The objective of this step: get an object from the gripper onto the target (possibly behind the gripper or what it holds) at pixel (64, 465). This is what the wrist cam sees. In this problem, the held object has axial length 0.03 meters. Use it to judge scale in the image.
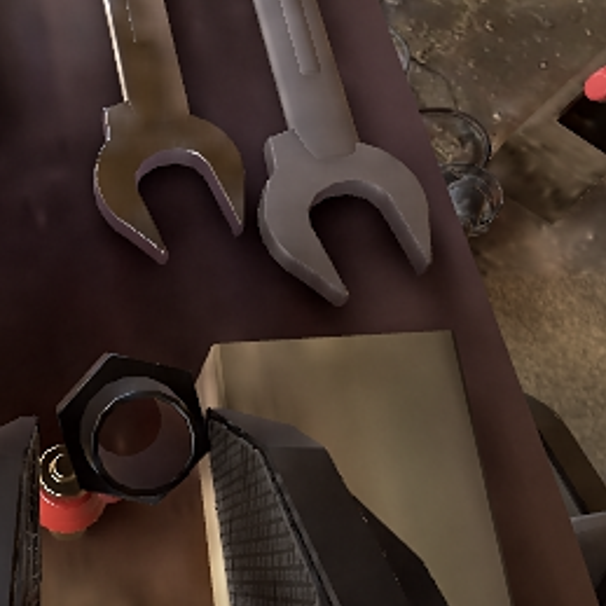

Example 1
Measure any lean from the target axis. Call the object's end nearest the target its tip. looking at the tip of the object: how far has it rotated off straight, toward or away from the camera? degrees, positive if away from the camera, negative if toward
+27°
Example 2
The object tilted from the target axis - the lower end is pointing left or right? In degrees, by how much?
3° left
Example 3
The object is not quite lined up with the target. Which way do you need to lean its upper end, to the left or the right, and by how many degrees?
To the left, 3°
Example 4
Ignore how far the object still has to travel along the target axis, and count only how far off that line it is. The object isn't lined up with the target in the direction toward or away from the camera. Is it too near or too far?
Too far
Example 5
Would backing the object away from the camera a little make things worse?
Yes
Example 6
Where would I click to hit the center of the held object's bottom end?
(125, 420)
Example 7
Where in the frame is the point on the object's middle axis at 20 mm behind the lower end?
(137, 435)
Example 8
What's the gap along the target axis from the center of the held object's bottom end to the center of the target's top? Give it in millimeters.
9.9 mm
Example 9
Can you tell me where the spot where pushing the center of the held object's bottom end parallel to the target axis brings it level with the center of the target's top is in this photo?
(121, 438)
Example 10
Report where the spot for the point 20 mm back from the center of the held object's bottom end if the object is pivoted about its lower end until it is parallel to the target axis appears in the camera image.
(135, 373)
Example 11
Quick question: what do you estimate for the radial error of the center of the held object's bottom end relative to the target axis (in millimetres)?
12.2
